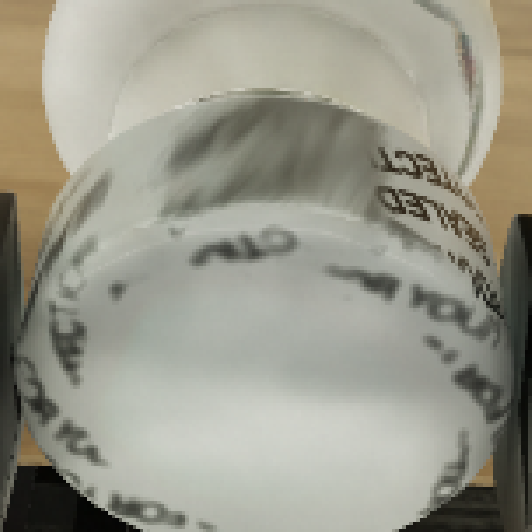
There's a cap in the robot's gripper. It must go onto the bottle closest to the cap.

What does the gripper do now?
It's lined up and straight, so push it straight on.
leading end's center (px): (267, 264)
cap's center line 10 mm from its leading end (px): (263, 346)
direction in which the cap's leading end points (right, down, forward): [0.02, -0.59, 0.80]
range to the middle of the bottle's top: 13.9 cm
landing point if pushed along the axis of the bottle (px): (268, 234)
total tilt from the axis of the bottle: 0.6°
